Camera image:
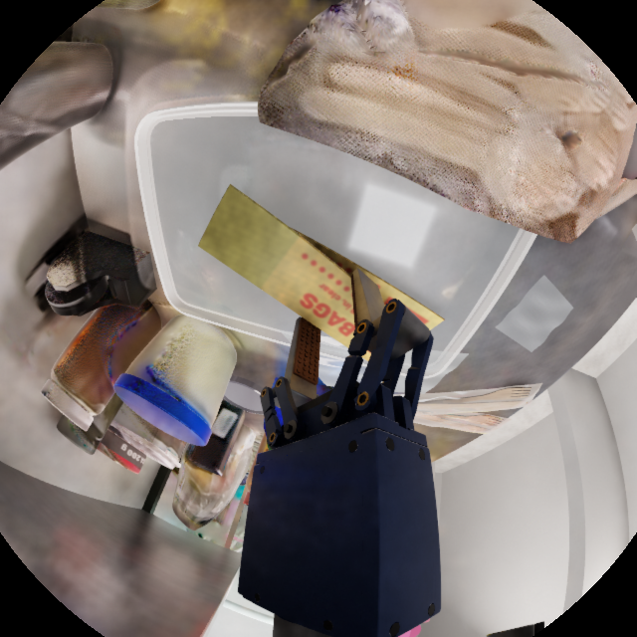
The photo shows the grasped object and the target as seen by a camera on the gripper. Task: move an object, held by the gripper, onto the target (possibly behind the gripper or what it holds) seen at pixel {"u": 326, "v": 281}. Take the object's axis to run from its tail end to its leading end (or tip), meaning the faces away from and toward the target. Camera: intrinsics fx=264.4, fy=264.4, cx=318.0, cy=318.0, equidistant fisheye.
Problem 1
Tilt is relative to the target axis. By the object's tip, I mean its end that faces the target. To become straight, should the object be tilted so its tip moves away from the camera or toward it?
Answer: It should be tilted so its tip moves toward the camera.
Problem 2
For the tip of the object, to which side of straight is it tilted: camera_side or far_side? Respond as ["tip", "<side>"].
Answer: ["tip", "far_side"]
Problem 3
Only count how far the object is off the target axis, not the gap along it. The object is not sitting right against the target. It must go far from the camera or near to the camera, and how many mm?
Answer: Near to the camera, by 2.2 mm.
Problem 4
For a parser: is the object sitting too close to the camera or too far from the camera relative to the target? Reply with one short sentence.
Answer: It is too far from the camera.
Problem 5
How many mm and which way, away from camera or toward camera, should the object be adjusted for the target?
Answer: 2.2 mm toward the camera.
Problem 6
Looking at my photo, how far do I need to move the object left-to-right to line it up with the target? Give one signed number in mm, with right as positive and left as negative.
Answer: -1.4 mm
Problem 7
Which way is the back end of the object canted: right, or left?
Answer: It's canted right.
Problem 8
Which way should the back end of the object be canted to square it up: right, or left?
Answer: It should be canted left.
